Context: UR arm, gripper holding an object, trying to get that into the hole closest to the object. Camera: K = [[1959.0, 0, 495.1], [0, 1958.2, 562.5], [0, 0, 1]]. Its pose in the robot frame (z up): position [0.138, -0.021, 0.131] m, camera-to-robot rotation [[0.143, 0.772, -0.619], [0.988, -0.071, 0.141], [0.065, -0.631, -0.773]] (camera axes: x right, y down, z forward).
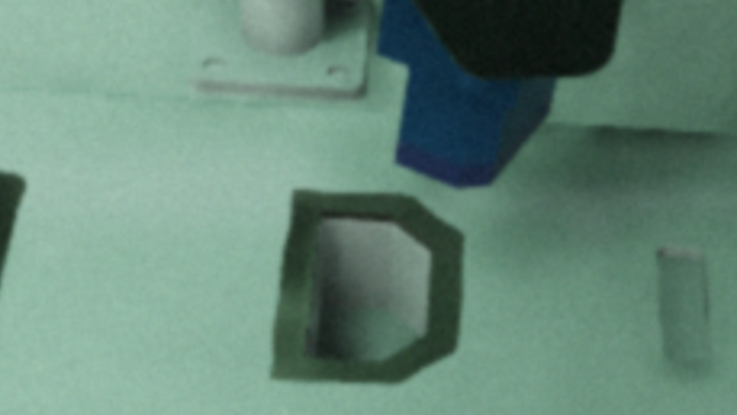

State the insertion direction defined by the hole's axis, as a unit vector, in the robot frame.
[0.00, 0.00, -1.00]

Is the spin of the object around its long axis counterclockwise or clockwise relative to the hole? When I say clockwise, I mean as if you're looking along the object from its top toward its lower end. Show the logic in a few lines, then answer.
Across its lower end, its midline runs from (436, 115) to (520, 148)
Matched to the hole, that would run from (432, 124) to (524, 139)
So it's rolled about 21° clockwise
Answer: Clockwise

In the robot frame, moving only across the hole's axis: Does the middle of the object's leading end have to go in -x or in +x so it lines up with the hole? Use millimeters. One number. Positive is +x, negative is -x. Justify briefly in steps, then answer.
Move right ≈ -8.4 mm, along [0.15, 0.99, 0.00]
Move away from the camera ≈ -6.2 mm, along [-0.99, 0.15, 0.00]
x: -8.4 × 0.15 + -6.2 × -0.99 = 4.9 mm
Answer: 4.9

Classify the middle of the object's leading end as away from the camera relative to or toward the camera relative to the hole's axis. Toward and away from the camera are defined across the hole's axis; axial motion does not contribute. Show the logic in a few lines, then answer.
Lower end at (478, 131), hole at (370, 286)
Gap along the axis ≈ 12.2 mm
Pushed straight in, it lands at (470, 243)
Its miss has a component of 48.3 px away from the camera
Scale that way ≈ 7.83 px/mm
Offset = 48.3 / 7.83 = 6.2 mm
Answer: Away

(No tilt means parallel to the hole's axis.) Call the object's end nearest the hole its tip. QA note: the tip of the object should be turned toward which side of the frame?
Right

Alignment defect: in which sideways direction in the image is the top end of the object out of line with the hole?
Right

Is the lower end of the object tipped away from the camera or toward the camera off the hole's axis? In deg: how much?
Toward, 4°

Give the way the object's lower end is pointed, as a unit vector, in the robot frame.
[0.05, -0.11, -0.99]

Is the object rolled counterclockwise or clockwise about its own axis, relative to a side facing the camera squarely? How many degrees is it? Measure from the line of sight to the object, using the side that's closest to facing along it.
Clockwise, 18°

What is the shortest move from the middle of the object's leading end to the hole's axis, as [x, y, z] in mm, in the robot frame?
[4.8, -9.3, 0.0]

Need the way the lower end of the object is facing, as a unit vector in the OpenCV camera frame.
[-0.17, 0.68, 0.72]

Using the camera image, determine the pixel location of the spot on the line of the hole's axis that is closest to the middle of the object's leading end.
(373, 174)

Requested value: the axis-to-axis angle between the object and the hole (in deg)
7°
